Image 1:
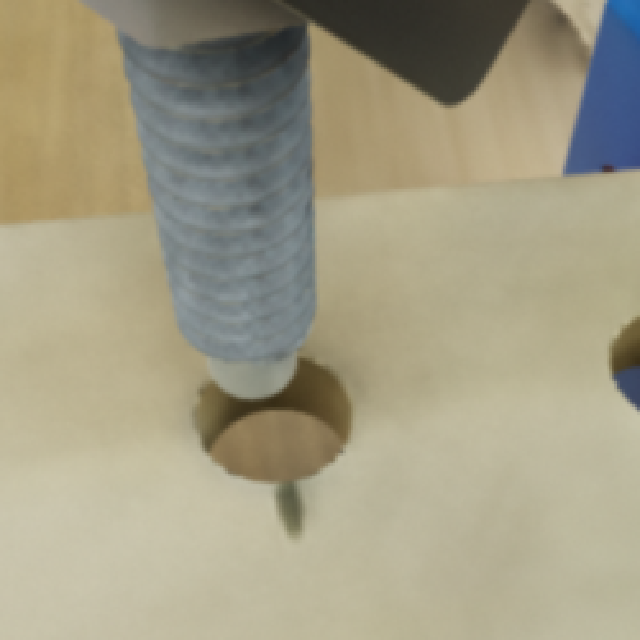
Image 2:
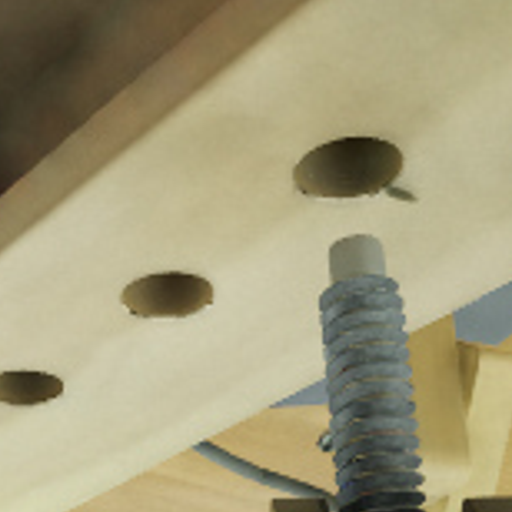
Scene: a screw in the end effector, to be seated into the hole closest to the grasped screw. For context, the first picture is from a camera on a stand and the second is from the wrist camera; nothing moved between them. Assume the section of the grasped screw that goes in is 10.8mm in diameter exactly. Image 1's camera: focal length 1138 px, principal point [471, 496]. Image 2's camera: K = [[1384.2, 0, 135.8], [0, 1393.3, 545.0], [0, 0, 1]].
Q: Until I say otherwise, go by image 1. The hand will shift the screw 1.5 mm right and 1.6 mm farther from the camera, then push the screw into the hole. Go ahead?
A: Yes. It's already straight, so go ahead.
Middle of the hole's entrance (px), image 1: [274, 414]
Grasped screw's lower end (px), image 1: [253, 366]
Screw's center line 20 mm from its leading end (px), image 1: [234, 202]
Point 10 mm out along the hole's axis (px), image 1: [270, 351]
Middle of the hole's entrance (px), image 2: [349, 170]
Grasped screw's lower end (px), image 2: [355, 246]
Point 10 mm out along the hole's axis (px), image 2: [355, 236]
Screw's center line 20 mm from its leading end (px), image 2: [369, 386]
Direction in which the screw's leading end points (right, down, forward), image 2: [-0.04, -0.95, 0.31]
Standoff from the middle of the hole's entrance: 10.2 mm
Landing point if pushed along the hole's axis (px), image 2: [348, 179]
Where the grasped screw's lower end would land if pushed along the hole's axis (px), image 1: [259, 430]
